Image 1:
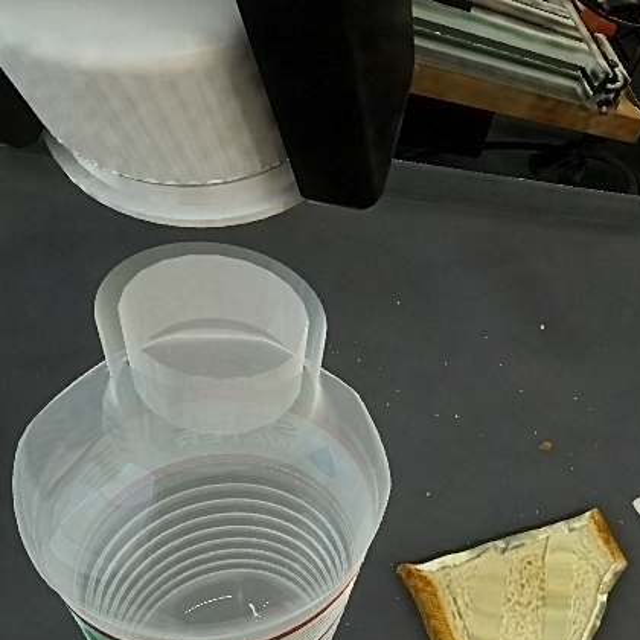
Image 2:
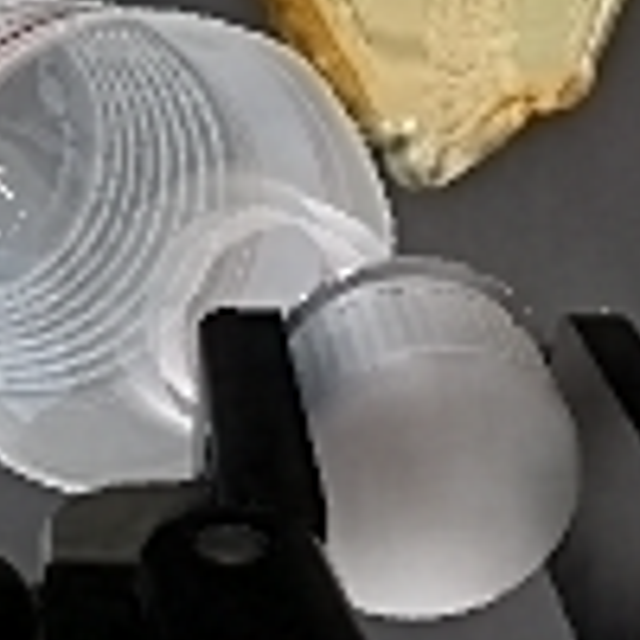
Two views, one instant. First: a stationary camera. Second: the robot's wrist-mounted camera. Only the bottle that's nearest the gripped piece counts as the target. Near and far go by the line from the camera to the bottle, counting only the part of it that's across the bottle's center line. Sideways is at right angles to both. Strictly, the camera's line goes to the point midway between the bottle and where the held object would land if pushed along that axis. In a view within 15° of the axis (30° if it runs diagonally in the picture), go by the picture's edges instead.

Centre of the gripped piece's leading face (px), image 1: [210, 120]
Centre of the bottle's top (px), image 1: [220, 313]
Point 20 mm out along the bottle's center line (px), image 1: [216, 192]
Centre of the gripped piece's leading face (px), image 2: [400, 399]
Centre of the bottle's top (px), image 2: [286, 333]
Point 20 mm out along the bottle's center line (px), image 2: [363, 375]
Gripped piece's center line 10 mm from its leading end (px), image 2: [419, 453]
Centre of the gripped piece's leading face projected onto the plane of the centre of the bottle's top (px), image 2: [284, 335]
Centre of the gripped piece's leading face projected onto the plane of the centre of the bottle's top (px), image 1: [218, 314]
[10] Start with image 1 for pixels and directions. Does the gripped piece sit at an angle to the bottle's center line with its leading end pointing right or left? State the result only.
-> Right
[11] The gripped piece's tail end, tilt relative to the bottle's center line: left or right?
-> Left
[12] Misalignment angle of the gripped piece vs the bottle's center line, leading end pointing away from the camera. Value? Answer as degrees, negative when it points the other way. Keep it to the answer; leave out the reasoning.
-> 8
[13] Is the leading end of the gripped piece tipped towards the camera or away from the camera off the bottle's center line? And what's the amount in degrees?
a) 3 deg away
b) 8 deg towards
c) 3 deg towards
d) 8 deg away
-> d
